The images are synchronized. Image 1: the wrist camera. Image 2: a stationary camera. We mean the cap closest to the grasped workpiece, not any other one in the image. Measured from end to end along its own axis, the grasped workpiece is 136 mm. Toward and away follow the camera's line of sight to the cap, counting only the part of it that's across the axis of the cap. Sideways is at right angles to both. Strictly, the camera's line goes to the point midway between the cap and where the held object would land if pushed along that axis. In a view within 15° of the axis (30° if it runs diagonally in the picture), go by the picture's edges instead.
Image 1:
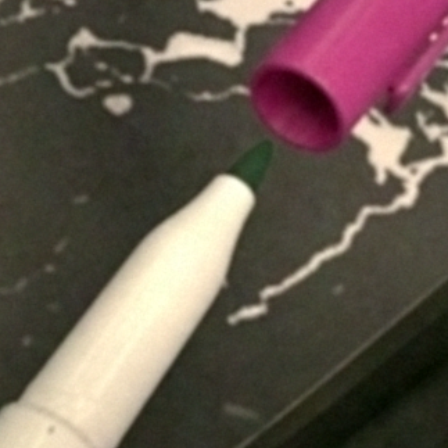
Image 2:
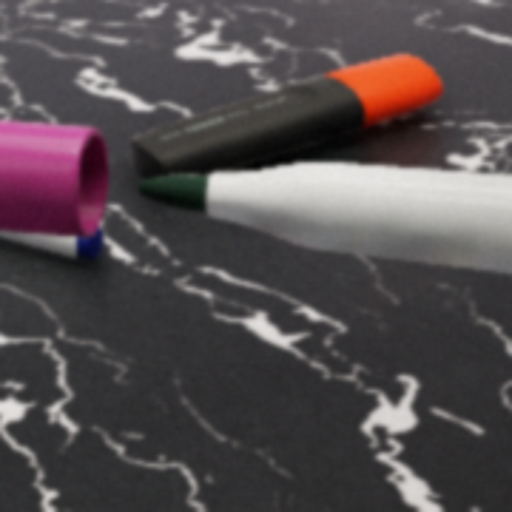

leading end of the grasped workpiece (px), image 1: (271, 140)
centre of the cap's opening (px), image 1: (296, 109)
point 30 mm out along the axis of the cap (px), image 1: (112, 326)
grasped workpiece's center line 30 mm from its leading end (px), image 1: (95, 384)
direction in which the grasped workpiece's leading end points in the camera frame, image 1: [0.43, -0.67, 0.60]
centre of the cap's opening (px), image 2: (93, 182)
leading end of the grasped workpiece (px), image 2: (138, 187)
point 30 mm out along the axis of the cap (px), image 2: (416, 209)
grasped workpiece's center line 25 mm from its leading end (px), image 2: (411, 214)
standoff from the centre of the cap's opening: 5 mm
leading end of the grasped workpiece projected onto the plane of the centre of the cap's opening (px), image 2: (93, 183)
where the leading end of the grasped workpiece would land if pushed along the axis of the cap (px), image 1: (296, 110)

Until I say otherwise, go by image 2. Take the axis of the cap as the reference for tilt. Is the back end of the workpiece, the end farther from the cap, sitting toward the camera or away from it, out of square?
Away from it

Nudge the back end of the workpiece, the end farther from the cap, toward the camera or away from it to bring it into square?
Toward the camera

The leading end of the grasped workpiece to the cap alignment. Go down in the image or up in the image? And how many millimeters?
0 mm
